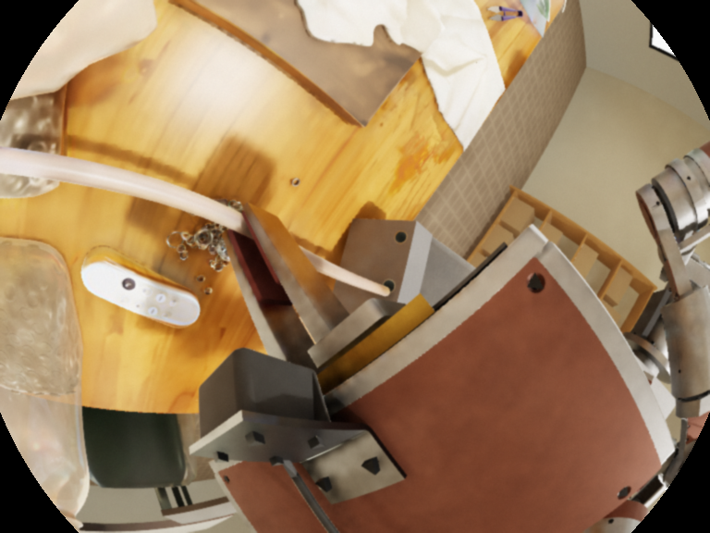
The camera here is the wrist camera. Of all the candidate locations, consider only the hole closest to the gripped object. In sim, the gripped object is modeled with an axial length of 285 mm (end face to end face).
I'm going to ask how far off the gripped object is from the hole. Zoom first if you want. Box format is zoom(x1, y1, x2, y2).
zoom(330, 220, 430, 320)
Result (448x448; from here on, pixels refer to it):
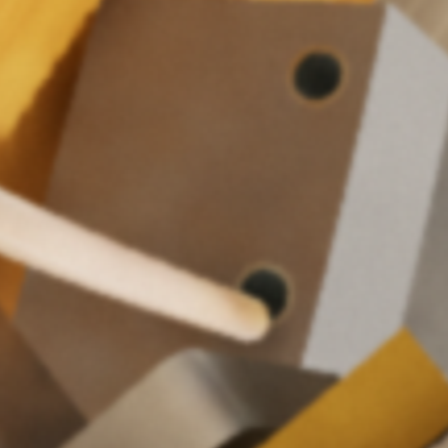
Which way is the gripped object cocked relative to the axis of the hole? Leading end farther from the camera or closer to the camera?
farther
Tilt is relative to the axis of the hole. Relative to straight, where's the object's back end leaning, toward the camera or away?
It's leaning toward the camera.
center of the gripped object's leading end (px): [249, 319]
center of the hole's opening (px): [263, 295]
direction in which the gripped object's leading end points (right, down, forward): [0.53, 0.24, 0.81]
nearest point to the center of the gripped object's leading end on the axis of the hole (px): [256, 292]
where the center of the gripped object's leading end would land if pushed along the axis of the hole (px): [256, 322]
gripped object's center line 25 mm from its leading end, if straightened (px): [179, 298]
